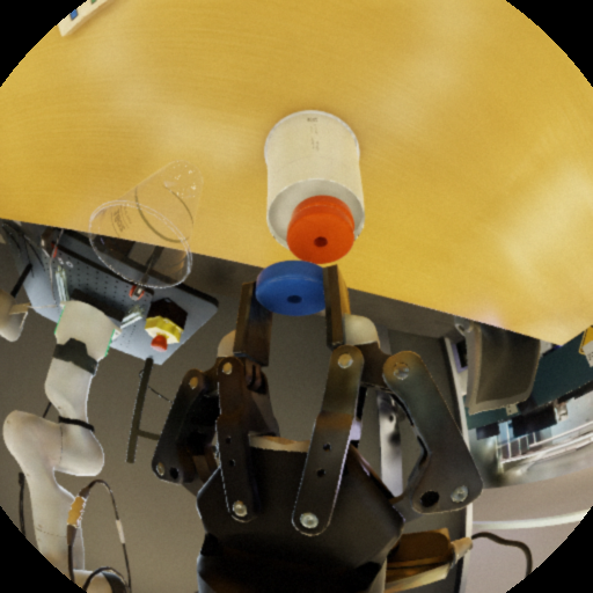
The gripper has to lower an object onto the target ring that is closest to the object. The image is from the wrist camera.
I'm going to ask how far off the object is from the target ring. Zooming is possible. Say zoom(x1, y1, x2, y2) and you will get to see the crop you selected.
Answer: zoom(200, 150, 410, 360)
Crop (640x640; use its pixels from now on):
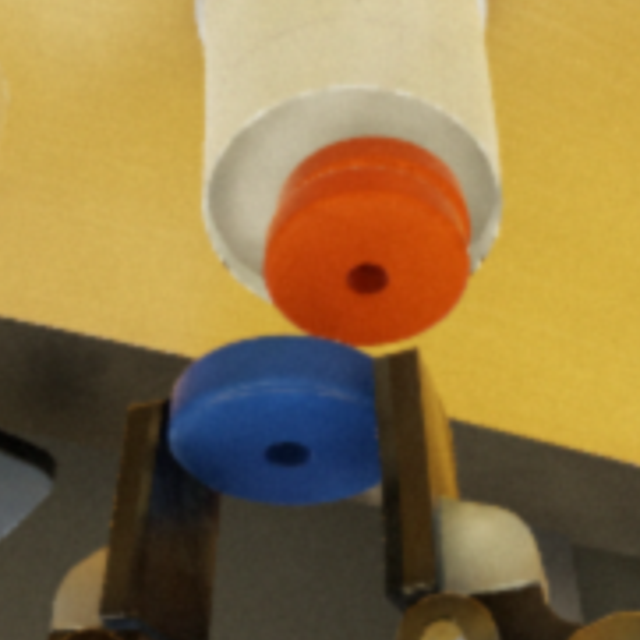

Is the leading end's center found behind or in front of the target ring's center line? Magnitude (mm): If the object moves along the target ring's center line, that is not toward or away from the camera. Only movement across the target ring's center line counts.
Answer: 3 mm behind

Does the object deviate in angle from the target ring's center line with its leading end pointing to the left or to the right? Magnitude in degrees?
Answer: 0 degrees

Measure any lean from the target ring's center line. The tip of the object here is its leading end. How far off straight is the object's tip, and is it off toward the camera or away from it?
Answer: 5°, toward the camera

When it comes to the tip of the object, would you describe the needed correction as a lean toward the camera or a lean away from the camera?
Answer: Away

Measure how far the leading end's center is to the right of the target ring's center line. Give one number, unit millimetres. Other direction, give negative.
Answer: -13

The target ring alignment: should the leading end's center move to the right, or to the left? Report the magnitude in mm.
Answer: 13 mm right
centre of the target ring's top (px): [367, 280]
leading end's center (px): [289, 402]
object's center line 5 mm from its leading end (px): [288, 428]
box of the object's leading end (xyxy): [173, 329, 405, 458]
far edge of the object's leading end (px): [294, 459]
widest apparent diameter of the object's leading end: 231 px
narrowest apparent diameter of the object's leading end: 130 px
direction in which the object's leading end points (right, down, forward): [0.02, -0.86, 0.51]
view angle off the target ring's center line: 42 degrees
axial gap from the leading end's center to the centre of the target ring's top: 25 mm
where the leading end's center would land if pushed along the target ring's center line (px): [293, 294]
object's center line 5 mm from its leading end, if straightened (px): [288, 427]
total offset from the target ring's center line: 14 mm
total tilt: 5 degrees
